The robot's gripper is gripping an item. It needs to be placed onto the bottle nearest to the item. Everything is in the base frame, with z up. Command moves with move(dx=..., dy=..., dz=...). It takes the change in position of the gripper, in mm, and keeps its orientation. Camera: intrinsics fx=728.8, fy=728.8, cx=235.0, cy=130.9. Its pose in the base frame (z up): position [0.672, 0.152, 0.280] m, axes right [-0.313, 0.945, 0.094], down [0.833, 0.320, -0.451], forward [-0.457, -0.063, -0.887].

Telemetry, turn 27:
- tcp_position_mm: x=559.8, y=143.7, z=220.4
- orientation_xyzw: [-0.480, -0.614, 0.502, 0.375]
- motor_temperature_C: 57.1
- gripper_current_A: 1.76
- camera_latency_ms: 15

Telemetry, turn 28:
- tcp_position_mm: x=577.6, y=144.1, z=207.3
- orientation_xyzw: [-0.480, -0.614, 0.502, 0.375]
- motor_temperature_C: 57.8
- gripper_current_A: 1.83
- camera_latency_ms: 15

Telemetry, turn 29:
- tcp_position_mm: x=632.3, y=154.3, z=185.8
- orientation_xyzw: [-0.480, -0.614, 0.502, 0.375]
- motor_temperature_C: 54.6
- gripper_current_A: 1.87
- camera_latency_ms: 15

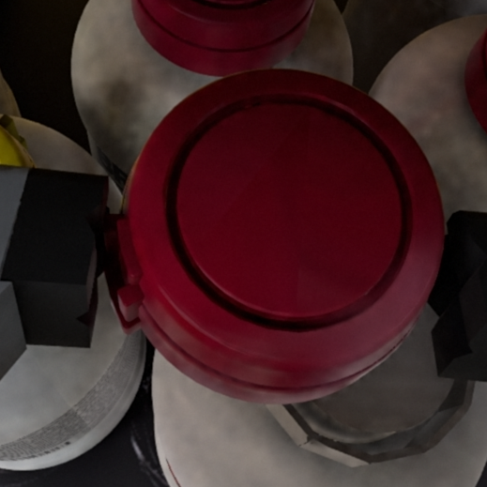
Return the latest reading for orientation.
[-0.480, -0.614, 0.502, 0.375]
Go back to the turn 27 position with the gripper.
move(dx=-72.5, dy=-10.6, dz=34.6)
